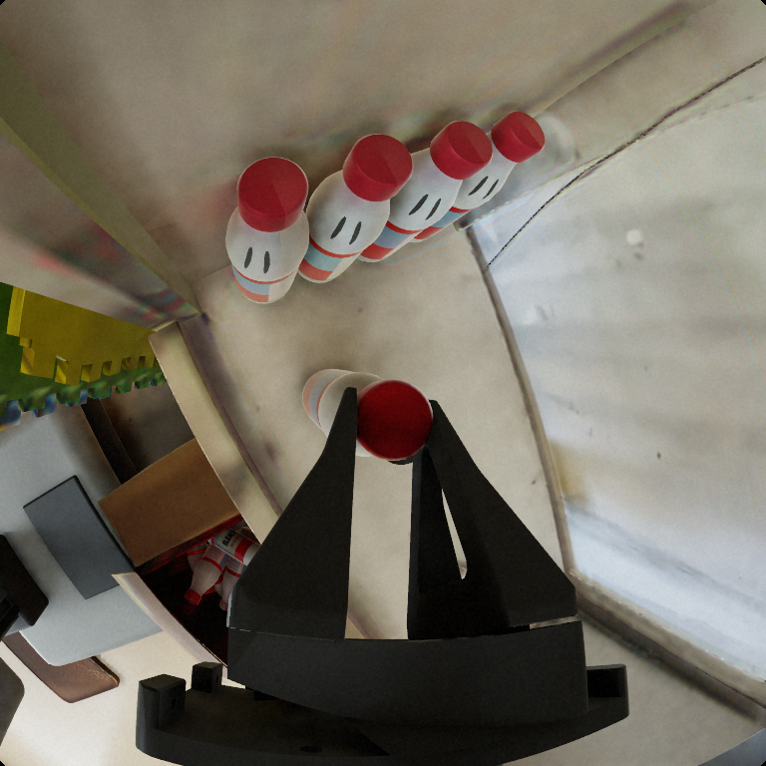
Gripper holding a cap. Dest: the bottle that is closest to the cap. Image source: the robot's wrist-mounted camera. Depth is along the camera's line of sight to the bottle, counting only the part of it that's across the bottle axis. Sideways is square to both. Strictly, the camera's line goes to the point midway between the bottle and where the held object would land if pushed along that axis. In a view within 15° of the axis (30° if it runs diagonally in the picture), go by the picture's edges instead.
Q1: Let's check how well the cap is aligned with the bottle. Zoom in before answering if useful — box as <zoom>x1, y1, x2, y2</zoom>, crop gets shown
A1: <zoom>320, 360, 480, 520</zoom>
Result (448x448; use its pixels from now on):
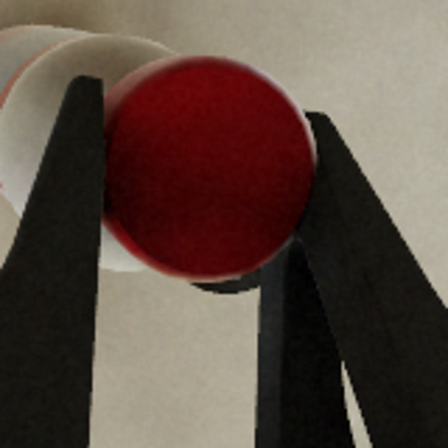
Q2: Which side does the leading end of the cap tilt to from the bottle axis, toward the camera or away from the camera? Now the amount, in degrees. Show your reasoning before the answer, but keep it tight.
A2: If it were straight, the cap would be seen about 21° from end-on
It's seen about 11° from end-on
Its rear end leans 21 - 11 = 10° toward the camera, so its leading end points away from the camera
Answer: away, 10 degrees
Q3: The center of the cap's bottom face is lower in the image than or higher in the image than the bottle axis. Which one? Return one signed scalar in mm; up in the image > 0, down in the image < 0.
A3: 3.1
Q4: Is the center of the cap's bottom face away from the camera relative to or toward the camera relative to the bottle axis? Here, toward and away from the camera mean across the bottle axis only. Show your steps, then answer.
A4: Leading end at (186, 161), bottle at (235, 213)
Gap along the axis ≈ 3.2 mm
Pushed straight on, it lands at (178, 157)
Its miss has a component of 76.1 px toward the camera
Scale that way ≈ 7.44 px/mm
Offset = 76.1 / 7.44 = 10.2 mm
Answer: toward
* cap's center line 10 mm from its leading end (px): (203, 168)
